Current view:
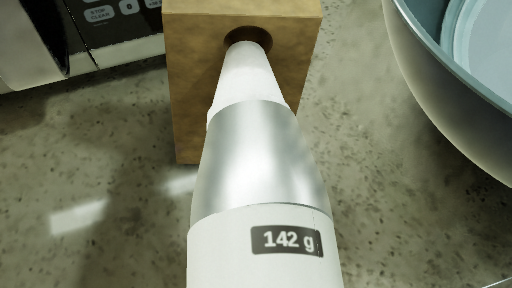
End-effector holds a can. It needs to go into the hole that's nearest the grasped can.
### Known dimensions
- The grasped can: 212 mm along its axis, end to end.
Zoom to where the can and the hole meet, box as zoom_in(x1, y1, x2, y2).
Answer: zoom_in(160, 0, 370, 210)
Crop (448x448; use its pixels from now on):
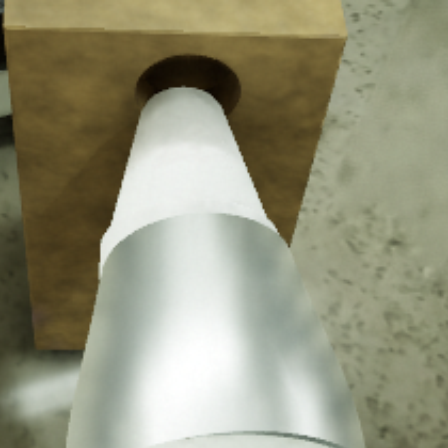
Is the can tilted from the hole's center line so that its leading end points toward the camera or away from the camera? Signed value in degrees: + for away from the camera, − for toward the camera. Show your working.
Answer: If it were straight, the can would be seen about 46° from end-on
It's seen about 46° from end-on
Its rear end leans 46 - 46 = 0°
So: 0
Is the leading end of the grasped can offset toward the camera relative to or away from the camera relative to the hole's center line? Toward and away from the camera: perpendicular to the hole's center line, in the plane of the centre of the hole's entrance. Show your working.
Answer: Leading end at (181, 109), hole at (188, 93)
Gap along the axis ≈ 2.1 mm
Pushed straight in, it lands at (180, 102)
Its miss has a component of 8.4 px away from the camera
Scale that way ≈ 3.26 px/mm
Offset = 8.4 / 3.26 = 2.6 mm
So: Away
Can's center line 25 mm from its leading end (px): (188, 196)
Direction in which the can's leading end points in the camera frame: [-0.07, -0.84, 0.54]
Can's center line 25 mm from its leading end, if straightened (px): (187, 196)
